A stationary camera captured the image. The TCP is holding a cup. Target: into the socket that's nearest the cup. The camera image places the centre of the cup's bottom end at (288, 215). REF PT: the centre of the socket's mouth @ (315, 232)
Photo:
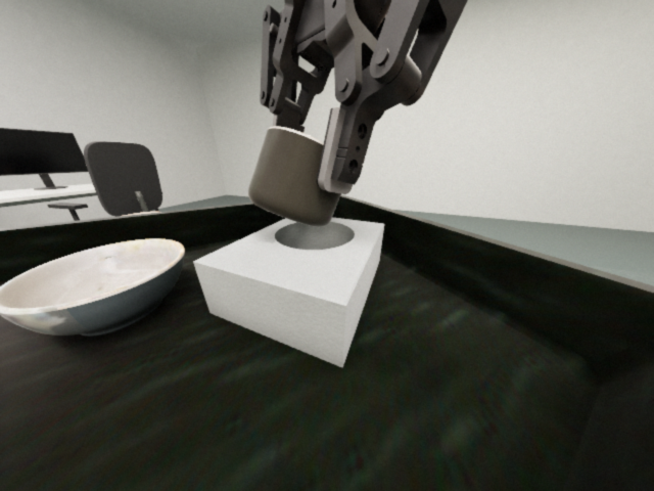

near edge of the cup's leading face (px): (288, 219)
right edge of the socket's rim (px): (353, 230)
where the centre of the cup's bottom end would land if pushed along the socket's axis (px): (290, 234)
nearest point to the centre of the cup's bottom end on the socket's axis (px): (314, 213)
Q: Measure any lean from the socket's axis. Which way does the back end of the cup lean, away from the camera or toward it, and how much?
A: Away from the camera, 11 degrees.
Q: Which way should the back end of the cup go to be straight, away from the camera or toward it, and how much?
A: Toward the camera, 11 degrees.
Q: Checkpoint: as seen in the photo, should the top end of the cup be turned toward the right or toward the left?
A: left
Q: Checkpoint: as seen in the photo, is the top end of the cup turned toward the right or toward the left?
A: right
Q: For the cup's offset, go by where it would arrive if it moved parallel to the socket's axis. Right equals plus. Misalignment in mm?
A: -18.2 mm
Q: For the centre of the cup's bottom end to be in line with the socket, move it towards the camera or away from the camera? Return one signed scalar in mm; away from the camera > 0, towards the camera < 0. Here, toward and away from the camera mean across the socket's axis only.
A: 1.7
